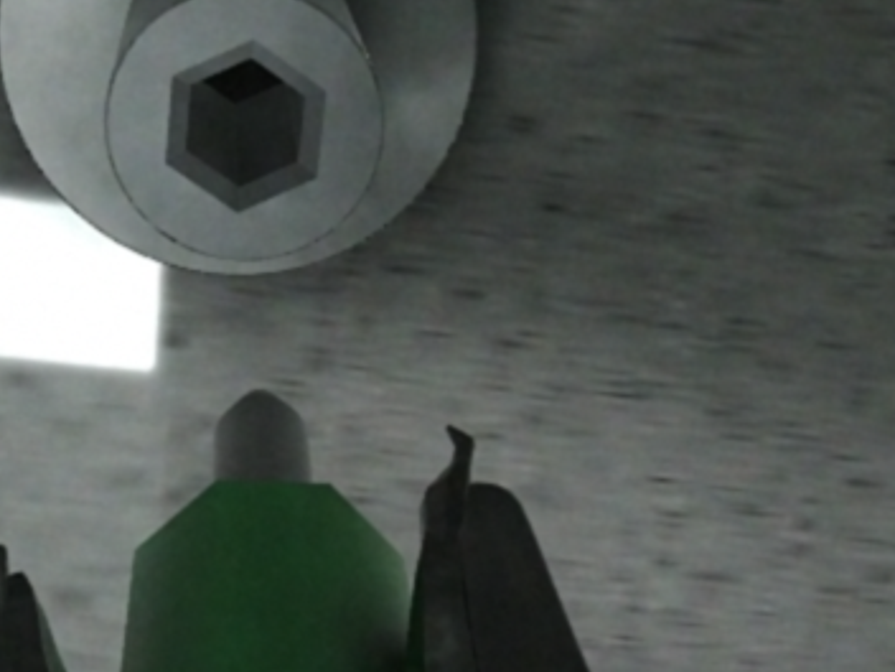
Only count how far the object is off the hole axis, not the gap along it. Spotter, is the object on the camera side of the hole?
No
